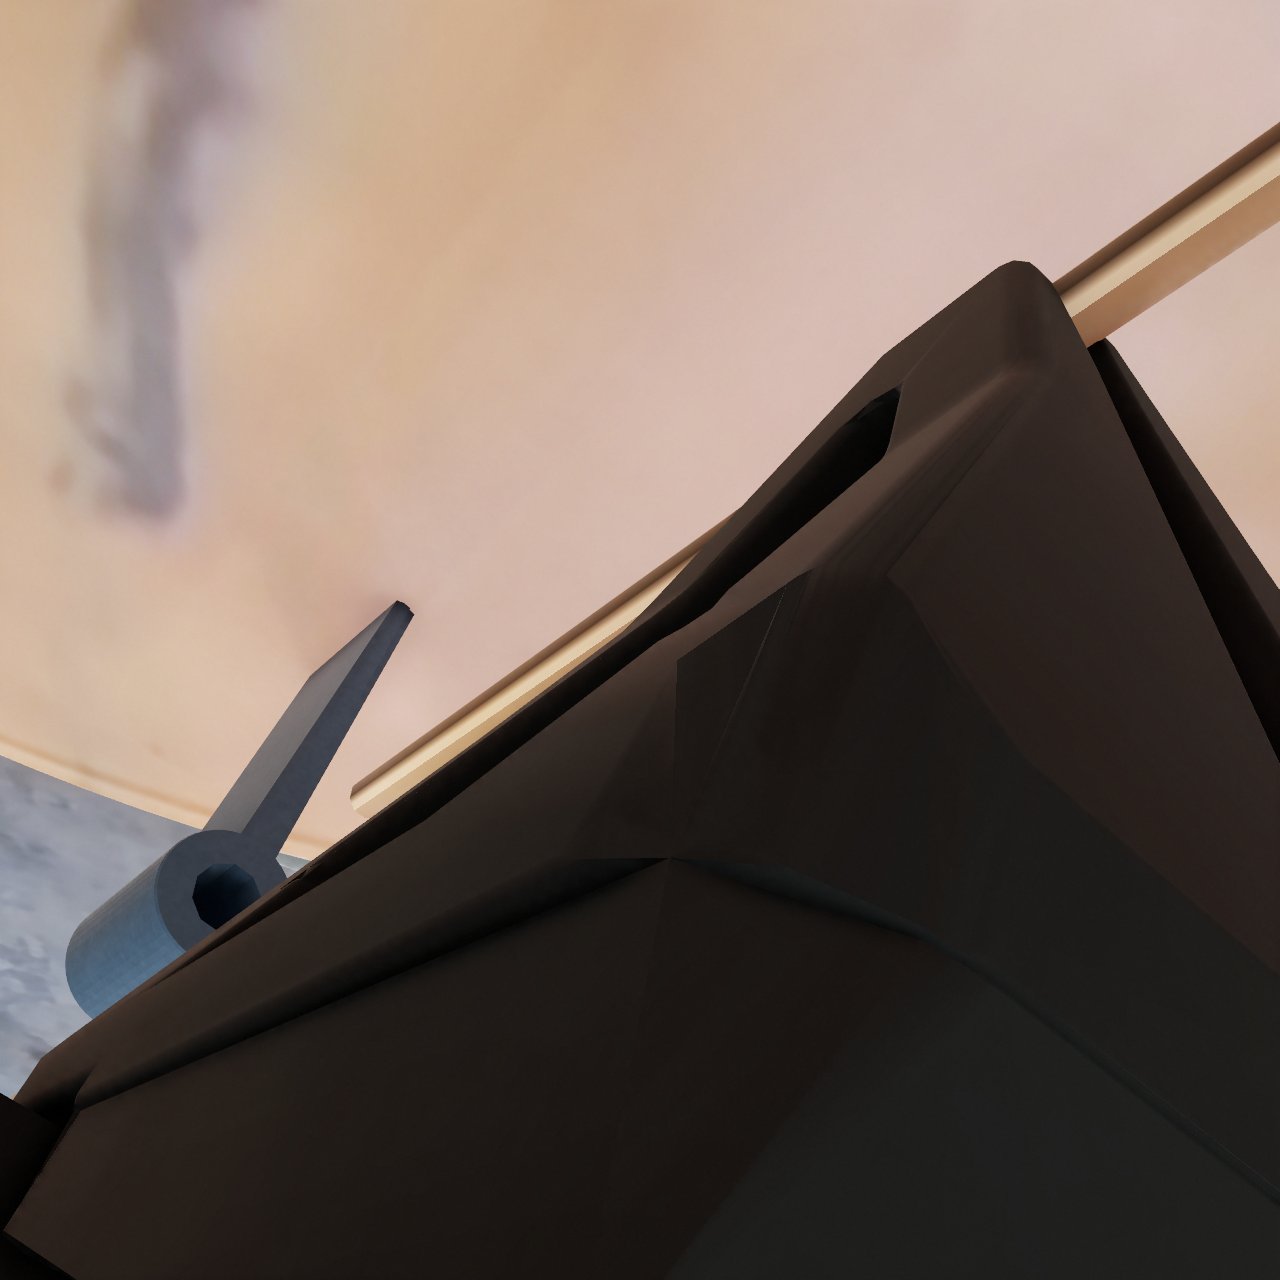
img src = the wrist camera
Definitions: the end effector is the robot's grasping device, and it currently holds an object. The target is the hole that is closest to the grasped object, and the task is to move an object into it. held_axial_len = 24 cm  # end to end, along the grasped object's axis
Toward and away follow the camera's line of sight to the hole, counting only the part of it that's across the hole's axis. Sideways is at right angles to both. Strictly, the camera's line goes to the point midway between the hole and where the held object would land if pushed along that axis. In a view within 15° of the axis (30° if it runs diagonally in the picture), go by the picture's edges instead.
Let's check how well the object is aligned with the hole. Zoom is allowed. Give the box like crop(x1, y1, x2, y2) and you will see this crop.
crop(150, 600, 570, 1020)
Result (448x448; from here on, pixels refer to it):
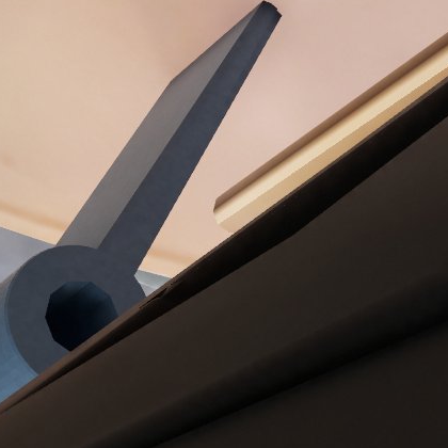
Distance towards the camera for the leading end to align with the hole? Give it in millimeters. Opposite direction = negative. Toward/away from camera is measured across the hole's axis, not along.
8.9
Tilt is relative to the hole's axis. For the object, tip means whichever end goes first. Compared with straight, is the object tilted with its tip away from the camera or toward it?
It's tilted with its tip away from the camera.
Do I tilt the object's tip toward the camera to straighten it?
Yes.
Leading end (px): (231, 213)
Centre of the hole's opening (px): (82, 317)
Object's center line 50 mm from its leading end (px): (429, 77)
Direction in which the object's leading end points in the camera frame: [-0.56, 0.37, 0.74]
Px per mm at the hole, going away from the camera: 6.6
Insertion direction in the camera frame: [-0.65, 0.45, 0.61]
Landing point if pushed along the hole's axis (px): (130, 286)
